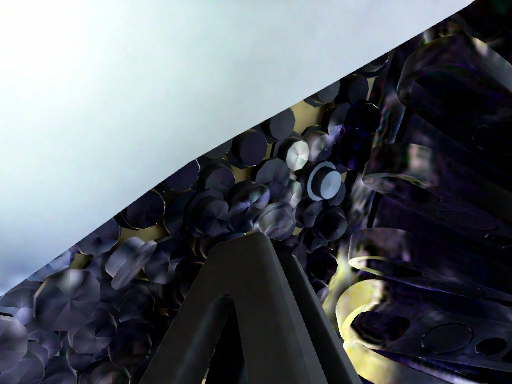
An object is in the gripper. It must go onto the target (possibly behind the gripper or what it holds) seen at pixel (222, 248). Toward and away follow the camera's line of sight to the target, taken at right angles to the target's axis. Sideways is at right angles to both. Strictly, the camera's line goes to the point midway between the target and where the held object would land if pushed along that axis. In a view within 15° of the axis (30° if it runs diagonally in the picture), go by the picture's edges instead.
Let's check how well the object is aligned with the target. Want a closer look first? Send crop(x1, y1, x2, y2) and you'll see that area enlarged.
crop(180, 190, 280, 290)
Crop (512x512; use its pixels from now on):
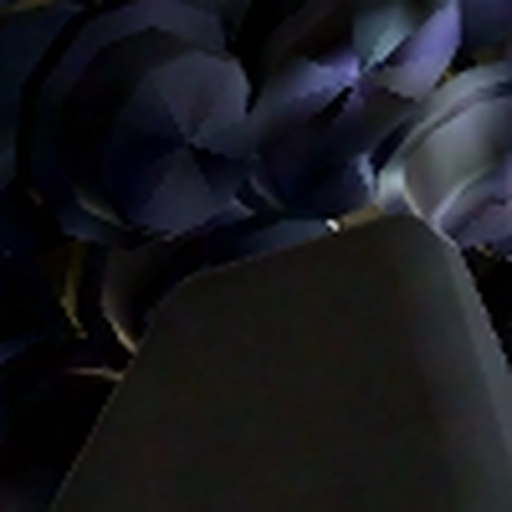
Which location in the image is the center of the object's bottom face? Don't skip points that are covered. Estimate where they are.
(253, 325)
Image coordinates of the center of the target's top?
(216, 301)
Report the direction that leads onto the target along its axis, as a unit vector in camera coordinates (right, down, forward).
[-0.59, -0.33, 0.73]
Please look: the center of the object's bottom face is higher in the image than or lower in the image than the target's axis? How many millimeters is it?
0 mm
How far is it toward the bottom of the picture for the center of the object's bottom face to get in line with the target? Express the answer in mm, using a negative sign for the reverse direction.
0
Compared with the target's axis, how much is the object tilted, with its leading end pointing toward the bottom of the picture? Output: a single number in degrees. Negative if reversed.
-2
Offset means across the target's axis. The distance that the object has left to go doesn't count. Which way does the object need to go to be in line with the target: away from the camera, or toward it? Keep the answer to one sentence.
It needs to go away from the camera.
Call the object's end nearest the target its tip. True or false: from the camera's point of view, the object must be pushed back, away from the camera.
True
